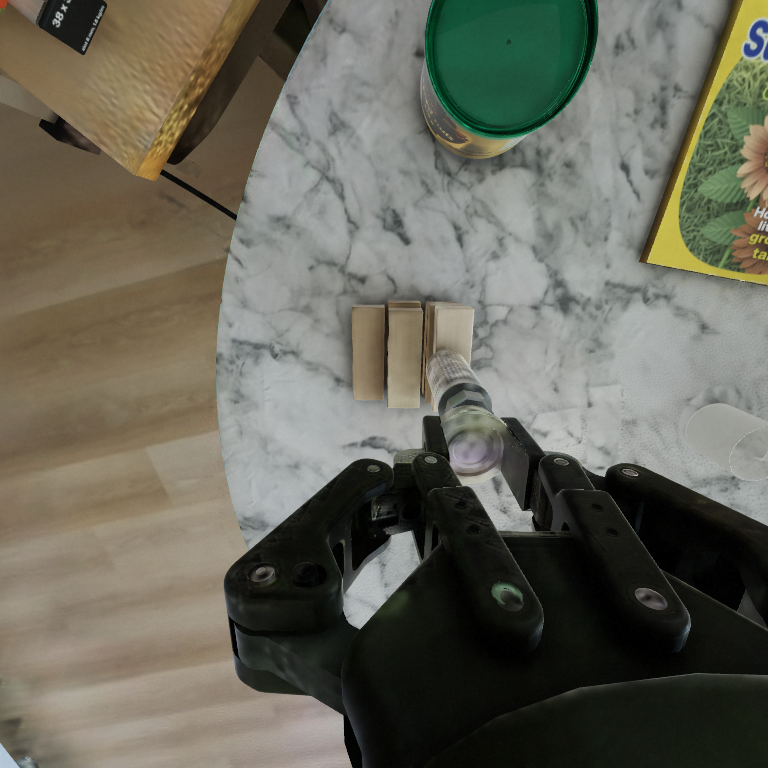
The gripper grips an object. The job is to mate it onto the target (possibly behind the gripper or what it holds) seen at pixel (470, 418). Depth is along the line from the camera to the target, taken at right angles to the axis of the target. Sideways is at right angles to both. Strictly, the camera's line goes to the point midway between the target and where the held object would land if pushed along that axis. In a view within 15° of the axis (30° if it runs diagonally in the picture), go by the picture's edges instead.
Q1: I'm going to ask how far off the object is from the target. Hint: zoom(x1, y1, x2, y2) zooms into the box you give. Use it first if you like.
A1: zoom(380, 340, 510, 470)
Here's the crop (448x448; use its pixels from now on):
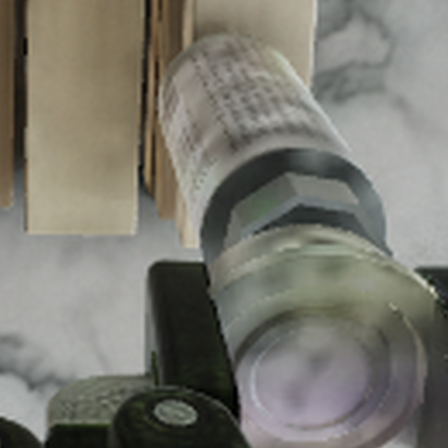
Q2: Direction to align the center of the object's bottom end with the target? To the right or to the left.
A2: Right
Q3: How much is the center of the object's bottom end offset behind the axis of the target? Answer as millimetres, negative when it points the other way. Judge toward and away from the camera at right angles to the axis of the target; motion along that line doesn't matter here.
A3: -6.0
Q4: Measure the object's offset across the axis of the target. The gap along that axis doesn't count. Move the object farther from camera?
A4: Yes
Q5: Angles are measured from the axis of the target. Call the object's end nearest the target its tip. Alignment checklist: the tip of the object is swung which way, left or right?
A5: right
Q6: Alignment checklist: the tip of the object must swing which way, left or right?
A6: left
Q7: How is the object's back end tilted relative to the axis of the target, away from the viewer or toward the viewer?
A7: Away
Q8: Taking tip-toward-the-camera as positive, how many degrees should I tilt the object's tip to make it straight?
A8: -7 degrees
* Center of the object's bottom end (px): x=294, y=321
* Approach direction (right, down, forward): [0.01, -0.32, 0.95]
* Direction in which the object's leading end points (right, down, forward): [0.01, -0.45, 0.89]
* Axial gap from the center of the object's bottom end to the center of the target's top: 23.5 mm
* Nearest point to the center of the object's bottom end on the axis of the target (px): x=347, y=344
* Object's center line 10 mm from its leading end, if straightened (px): x=310, y=357
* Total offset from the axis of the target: 7.6 mm
